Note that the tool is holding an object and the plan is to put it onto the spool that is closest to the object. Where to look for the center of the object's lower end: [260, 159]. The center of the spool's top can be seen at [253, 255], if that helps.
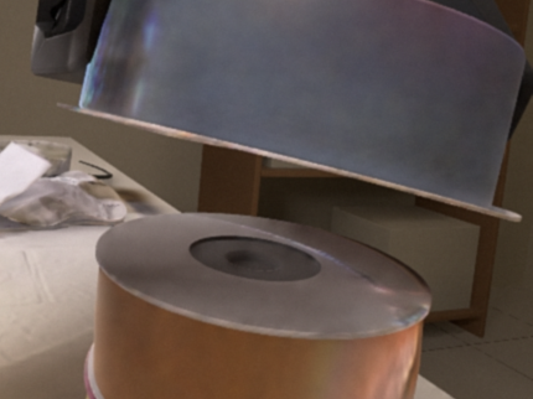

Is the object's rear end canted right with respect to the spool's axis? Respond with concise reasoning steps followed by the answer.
Lower end at [260, 159]
20 mm back along its center line: [281, 65]
If it were straight, that would be at [269, 63]
The difference has a component of 12.5 px right
At about 5.0 px/mm, that's 12.5 / 5.0 = 2.5 mm
Its rear end leans asin(2.5 / 20) = 7° that way, so its lower end points left
So: Yes
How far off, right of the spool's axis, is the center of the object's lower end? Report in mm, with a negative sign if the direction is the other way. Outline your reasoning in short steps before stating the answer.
Lower end at [260, 159], spool at [253, 255]
Gap along the axis ≈ 21.8 mm
Pushed straight on, it lands at [250, 261]
Its miss has a component of 2.2 px left
Scale that way ≈ 4.8 px/mm
Offset = 2.2 / 4.8 = 0.5 mm
So: -0.5
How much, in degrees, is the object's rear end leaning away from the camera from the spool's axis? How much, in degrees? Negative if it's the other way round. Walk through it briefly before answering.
If it were straight, the object would be seen about 82° from end-on
It's seen about 89° from end-on
Its rear end leans 89 - 82 = 7° away from the camera, so its lower end points towards the camera
So: 7
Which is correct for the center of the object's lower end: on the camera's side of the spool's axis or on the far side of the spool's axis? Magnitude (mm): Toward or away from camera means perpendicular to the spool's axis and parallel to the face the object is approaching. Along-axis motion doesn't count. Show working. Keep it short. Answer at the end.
Lower end at [260, 159], spool at [253, 255]
Gap along the axis ≈ 21.8 mm
Pushed straight on, it lands at [250, 261]
Its miss has a component of 5.7 px towards the camera
Scale that way ≈ 1.5 px/mm
Offset = 5.7 / 1.5 = 3.8 mm
So: 3.8 mm to the camera's side
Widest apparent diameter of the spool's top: 340 px
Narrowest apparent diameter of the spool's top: 109 px
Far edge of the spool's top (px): [256, 216]
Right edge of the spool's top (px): [427, 281]
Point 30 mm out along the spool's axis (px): [266, 119]
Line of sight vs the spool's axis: 72°
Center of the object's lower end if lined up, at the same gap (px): [262, 157]
